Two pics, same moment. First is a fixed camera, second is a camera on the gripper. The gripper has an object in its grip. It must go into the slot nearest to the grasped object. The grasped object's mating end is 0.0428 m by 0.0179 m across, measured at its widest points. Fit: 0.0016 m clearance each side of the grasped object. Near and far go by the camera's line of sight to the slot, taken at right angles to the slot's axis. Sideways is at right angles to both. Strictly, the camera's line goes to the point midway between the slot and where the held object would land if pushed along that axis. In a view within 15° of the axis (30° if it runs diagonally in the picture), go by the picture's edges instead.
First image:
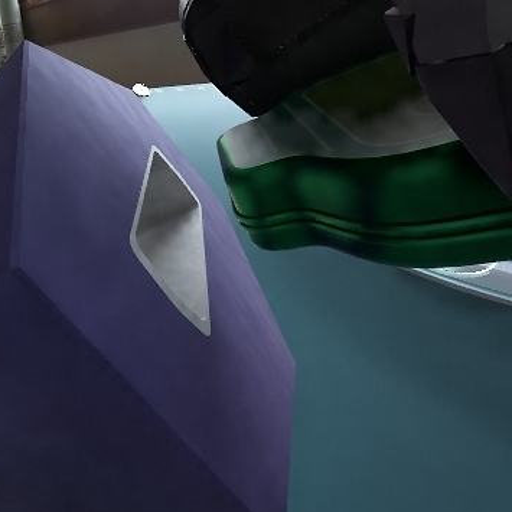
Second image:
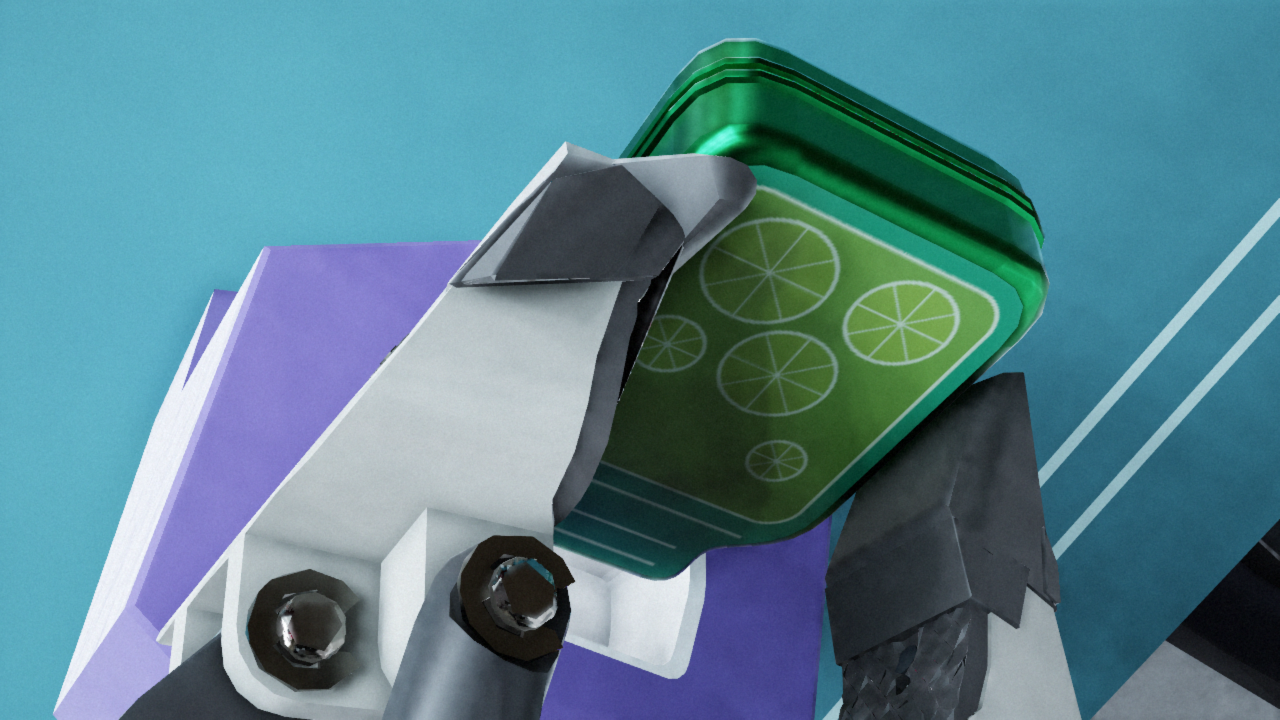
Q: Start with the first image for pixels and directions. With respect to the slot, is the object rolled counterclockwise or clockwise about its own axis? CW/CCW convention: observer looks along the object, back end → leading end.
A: Counterclockwise
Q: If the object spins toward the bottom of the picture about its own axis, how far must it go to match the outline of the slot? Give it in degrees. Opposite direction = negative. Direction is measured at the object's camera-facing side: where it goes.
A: -2
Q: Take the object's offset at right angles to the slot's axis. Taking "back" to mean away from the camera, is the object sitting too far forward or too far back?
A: too far forward
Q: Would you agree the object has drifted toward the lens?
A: Yes
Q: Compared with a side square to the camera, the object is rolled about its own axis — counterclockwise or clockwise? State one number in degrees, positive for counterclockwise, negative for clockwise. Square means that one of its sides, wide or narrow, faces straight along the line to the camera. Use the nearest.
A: +30
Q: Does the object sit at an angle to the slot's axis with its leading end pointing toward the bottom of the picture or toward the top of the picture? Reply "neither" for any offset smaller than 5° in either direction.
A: Up
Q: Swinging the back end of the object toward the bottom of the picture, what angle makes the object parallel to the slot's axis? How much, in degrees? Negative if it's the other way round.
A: -11
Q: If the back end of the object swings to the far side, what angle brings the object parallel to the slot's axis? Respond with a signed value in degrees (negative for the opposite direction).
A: -6
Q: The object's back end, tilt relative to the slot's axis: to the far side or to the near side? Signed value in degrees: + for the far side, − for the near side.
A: +6
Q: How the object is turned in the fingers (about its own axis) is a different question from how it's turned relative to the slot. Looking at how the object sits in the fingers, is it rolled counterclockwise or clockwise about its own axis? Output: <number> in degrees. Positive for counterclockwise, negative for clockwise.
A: +1
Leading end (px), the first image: [227, 190]
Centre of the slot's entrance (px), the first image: [174, 217]
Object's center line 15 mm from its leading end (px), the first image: [316, 165]
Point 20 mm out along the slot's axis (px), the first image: [265, 173]
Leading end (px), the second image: [583, 510]
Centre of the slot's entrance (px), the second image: [535, 540]
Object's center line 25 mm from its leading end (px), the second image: [690, 390]
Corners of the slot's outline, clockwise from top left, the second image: [393, 406], [697, 530], [676, 672], [350, 552]
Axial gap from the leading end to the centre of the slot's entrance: 12.7 mm
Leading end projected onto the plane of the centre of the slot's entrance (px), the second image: [539, 546]
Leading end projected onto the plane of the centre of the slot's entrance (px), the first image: [173, 217]
